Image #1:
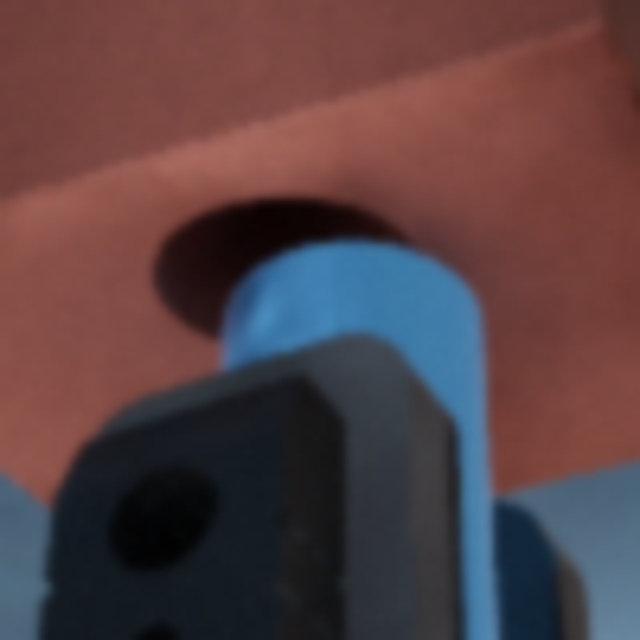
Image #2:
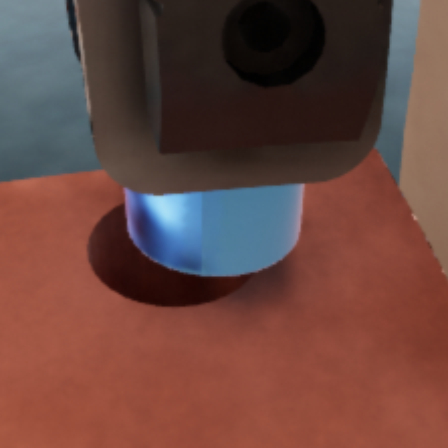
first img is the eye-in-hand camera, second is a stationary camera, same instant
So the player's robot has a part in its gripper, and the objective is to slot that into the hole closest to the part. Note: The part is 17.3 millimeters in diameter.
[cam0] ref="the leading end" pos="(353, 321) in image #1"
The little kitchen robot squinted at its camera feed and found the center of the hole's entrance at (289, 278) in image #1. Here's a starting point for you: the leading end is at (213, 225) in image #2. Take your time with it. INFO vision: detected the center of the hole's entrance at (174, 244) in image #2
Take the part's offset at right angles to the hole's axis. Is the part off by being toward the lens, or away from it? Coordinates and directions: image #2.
Toward the lens, 1.3 mm.
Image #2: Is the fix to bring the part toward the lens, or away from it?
Away from the lens, 1.3 mm.
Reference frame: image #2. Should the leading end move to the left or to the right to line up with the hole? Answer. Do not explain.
Left
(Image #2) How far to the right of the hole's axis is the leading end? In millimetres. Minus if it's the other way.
+4.1
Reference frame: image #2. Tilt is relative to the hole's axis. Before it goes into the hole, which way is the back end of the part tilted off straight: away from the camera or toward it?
The back end is tilted 5.2° away from the camera.
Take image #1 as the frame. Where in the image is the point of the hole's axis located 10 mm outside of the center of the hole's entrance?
(290, 403)
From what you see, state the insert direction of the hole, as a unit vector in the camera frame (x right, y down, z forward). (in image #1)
[-0.09, -0.85, 0.52]
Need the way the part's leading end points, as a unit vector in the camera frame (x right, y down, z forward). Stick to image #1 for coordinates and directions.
[-0.07, -0.80, 0.60]
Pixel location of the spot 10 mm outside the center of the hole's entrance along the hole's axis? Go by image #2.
(170, 165)
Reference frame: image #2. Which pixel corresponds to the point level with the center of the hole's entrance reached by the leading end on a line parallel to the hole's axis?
(213, 252)
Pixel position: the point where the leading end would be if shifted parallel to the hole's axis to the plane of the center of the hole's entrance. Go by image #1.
(352, 278)
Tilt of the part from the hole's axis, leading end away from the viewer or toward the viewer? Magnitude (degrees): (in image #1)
Away, 5.0°
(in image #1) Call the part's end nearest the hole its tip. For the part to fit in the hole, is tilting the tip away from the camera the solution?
No
